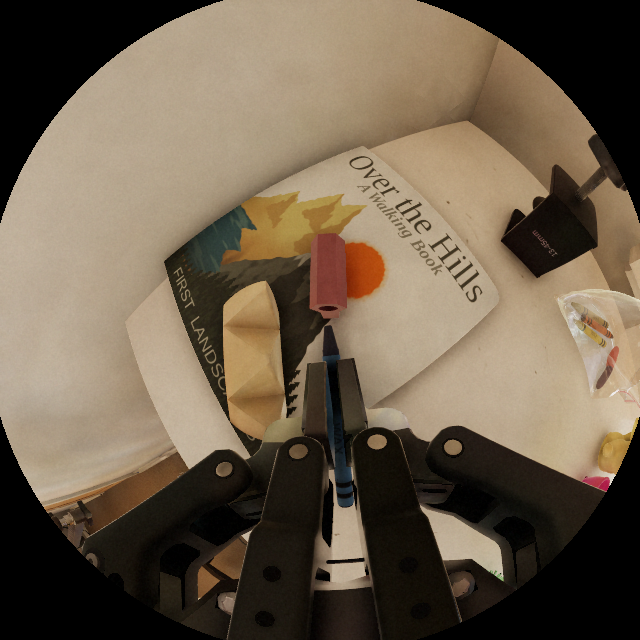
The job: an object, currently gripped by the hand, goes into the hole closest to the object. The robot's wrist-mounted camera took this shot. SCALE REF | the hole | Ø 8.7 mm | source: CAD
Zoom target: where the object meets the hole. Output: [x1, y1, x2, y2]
[280, 290, 390, 400]
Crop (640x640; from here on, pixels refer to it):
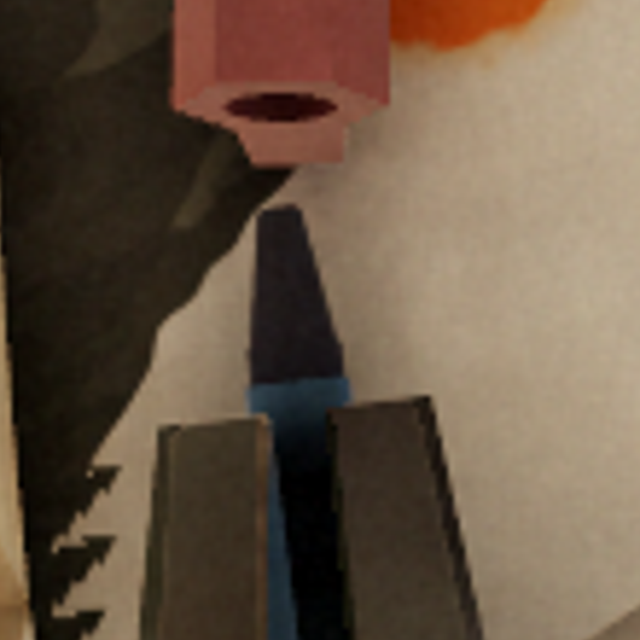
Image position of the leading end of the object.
(278,208)
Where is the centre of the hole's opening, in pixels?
(280,108)
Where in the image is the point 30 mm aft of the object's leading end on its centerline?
(321,611)
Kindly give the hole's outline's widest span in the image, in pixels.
113 px
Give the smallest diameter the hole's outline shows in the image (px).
29 px
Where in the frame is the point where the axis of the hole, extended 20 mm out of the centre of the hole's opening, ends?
(279,369)
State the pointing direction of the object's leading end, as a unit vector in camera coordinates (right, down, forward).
[-0.10, -0.98, 0.19]
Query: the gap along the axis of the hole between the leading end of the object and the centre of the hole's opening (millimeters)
8.1 mm
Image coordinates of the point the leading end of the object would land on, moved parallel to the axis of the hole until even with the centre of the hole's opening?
(278,102)
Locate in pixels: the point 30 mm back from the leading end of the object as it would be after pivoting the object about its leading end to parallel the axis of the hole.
(276,614)
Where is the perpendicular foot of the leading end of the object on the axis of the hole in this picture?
(280,212)
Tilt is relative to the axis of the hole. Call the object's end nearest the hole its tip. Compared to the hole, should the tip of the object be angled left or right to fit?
Right.
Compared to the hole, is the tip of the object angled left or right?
Left.
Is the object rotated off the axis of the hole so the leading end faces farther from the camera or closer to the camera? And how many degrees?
closer, 1°
